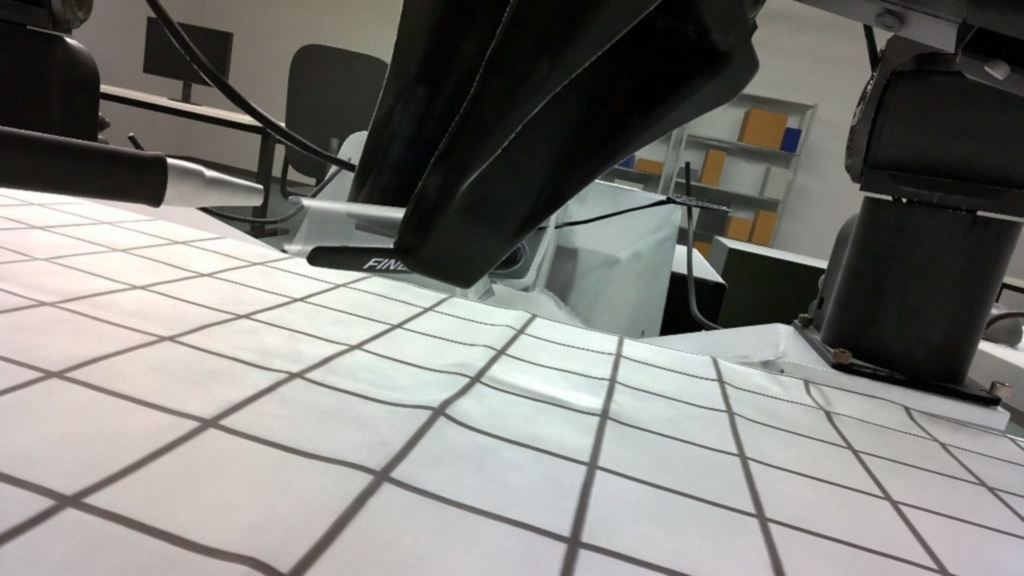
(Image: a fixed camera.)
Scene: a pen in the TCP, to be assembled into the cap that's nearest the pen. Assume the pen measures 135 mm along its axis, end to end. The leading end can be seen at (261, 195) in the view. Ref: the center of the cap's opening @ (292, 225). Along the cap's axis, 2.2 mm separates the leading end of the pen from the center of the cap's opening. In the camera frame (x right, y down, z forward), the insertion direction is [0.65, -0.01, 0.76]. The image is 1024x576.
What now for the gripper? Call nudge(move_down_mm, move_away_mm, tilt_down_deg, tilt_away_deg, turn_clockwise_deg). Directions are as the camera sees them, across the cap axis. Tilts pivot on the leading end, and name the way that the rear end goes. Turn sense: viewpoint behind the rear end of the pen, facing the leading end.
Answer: nudge(4.6, -6.6, 3, -10, 0)
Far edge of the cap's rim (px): (278, 223)
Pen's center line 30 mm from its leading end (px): (44, 163)
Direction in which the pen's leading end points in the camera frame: [0.77, 0.05, 0.64]
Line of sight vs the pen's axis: 72.8 degrees
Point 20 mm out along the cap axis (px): (165, 216)
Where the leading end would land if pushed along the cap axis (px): (274, 196)
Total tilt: 10.4 degrees
